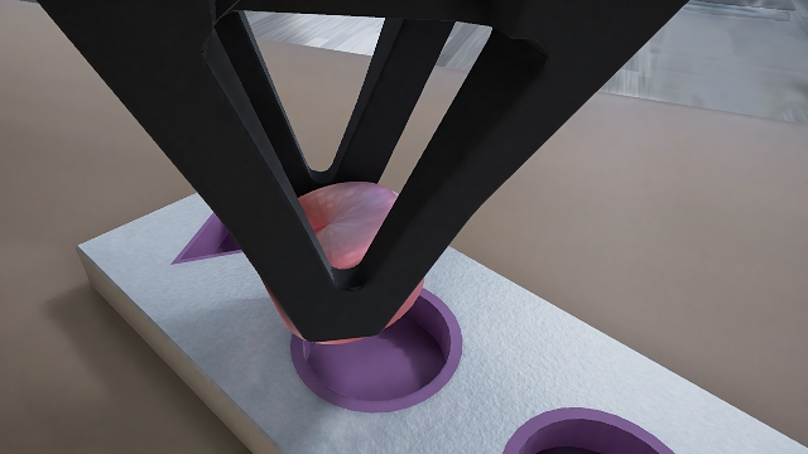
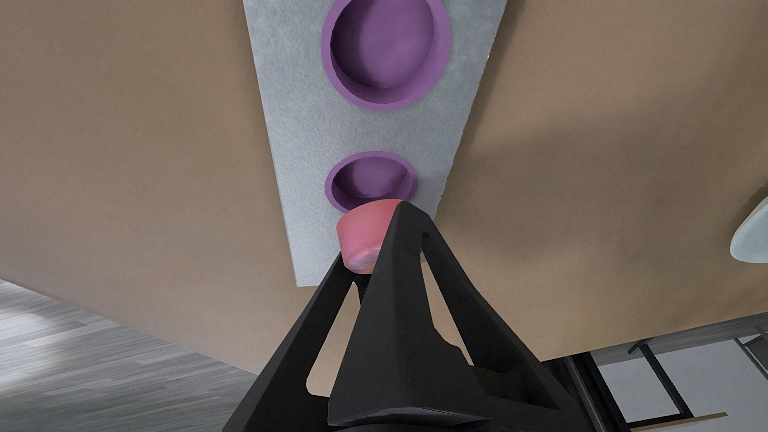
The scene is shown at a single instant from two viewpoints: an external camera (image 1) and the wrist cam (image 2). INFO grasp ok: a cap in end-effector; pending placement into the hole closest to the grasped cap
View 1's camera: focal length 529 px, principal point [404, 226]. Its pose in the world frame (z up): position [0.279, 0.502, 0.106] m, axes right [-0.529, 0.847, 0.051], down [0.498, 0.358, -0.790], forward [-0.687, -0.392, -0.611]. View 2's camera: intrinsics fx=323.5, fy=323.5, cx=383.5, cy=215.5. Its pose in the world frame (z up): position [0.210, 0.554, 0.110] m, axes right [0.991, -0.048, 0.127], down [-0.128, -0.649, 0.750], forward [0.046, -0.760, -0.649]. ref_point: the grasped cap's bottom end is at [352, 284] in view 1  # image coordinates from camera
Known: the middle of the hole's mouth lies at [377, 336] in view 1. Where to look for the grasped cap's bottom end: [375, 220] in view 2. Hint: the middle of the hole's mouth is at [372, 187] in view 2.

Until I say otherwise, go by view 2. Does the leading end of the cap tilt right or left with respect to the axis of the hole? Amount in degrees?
7.5° left
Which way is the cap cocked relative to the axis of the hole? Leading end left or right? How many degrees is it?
7.5° left
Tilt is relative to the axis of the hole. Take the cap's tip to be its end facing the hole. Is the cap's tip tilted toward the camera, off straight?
Yes.
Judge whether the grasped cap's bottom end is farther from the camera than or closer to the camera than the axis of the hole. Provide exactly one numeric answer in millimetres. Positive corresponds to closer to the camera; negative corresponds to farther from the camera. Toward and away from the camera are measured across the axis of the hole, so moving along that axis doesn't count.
-7.2
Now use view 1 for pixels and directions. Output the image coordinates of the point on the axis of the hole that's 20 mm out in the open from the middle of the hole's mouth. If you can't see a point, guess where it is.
[379, 271]
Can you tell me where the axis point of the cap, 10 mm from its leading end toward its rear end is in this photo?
[338, 250]
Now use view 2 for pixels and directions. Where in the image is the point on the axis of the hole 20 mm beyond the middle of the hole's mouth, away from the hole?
[377, 224]
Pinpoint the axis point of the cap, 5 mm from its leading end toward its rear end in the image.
[378, 231]
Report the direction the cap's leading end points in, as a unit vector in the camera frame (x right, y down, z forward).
[-0.27, -0.85, 0.45]
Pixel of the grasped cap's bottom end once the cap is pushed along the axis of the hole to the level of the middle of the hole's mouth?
[372, 199]
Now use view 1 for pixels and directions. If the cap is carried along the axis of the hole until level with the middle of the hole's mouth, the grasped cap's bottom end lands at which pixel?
[352, 321]
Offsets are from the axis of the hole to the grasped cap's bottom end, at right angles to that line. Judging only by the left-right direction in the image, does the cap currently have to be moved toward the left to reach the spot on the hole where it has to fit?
No
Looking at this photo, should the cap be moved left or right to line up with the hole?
It should be moved right.
